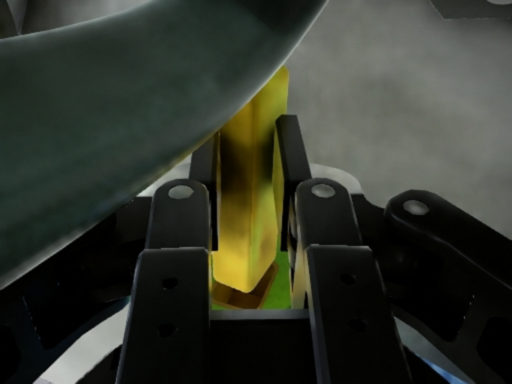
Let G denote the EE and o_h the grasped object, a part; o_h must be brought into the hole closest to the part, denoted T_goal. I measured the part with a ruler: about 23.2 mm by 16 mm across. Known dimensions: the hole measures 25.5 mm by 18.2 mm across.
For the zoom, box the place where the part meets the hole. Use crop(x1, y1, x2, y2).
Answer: crop(100, 70, 410, 380)
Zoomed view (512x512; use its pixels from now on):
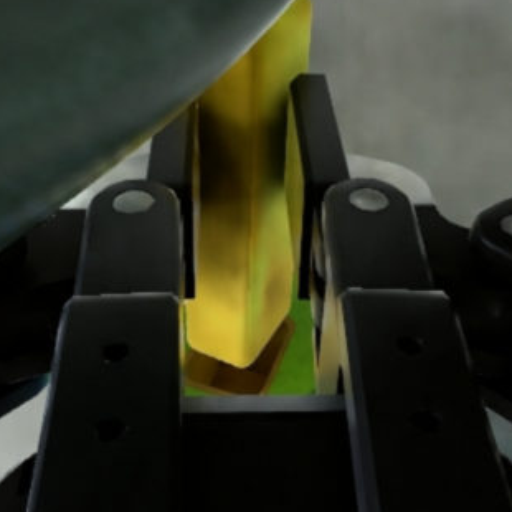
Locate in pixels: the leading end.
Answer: [239, 330]
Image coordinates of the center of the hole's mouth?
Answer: [238, 348]
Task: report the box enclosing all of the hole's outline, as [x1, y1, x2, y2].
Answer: [179, 303, 292, 400]
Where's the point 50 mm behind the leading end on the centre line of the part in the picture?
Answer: [244, 128]
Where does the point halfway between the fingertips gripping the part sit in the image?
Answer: [242, 122]
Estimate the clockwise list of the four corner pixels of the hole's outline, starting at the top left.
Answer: [221, 303], [292, 322], [257, 400], [179, 377]
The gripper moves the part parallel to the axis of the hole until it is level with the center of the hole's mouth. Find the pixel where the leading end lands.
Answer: [238, 358]
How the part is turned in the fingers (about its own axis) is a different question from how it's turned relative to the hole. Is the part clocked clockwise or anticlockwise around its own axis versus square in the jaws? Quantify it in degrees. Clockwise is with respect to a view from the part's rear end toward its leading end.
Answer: clockwise, 29°
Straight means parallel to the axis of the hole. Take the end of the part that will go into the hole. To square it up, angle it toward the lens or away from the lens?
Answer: Away from the lens
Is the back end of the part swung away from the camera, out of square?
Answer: Yes
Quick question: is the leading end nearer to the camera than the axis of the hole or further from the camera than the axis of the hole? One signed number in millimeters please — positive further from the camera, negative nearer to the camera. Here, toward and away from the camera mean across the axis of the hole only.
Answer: -3.0
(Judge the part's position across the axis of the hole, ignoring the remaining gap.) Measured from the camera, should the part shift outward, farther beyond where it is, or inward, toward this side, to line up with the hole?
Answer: Outward
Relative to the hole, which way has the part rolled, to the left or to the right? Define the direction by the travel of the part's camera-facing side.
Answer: left
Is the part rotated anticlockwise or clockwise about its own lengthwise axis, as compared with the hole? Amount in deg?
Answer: clockwise, 8°
